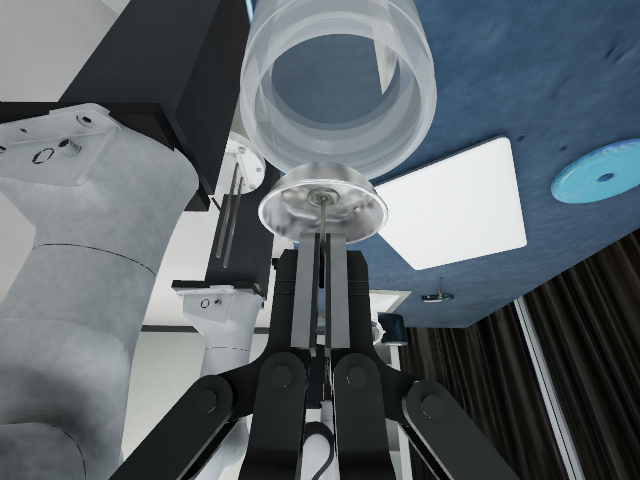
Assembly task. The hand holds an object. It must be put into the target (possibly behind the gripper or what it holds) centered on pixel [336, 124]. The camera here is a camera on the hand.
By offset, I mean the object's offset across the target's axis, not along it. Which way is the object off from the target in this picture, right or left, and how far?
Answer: Left, 4 mm

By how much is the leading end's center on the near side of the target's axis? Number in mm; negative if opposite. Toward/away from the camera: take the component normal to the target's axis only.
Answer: -25

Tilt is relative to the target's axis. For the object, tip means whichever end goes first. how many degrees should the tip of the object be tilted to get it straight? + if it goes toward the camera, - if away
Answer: -4°

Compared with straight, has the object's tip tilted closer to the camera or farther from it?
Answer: Closer to the camera.

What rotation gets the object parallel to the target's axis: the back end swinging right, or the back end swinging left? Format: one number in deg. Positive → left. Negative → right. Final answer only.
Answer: 0
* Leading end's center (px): [323, 186]
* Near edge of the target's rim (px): [339, 34]
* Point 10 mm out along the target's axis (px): [336, 146]
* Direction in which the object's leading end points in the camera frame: [0.02, -0.90, 0.44]

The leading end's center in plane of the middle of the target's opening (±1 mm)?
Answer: No
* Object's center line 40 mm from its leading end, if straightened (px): [322, 282]
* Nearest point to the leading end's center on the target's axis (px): [336, 135]
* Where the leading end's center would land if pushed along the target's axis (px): [324, 177]
